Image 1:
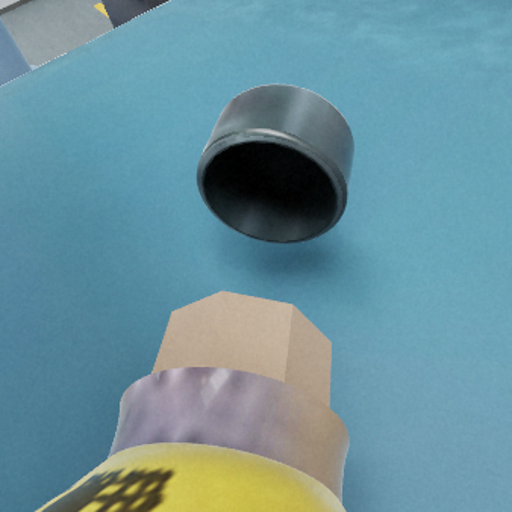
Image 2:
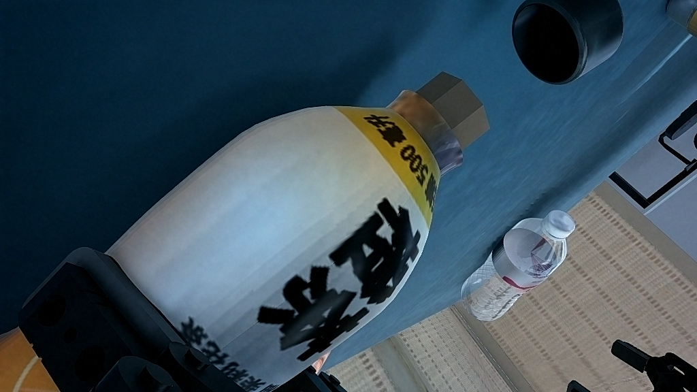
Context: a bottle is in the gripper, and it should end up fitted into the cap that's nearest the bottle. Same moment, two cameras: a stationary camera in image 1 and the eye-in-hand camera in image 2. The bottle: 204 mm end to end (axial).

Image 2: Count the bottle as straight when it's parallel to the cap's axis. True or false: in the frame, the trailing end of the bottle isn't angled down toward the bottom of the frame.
False
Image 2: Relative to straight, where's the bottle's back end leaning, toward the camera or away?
It's leaning away from the camera.
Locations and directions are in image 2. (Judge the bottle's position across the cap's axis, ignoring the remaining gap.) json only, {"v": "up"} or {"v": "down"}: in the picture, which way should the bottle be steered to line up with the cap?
{"v": "up"}
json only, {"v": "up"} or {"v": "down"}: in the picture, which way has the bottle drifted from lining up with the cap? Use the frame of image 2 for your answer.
{"v": "down"}
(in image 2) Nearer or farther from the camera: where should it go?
nearer
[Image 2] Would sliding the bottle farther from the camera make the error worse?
Yes
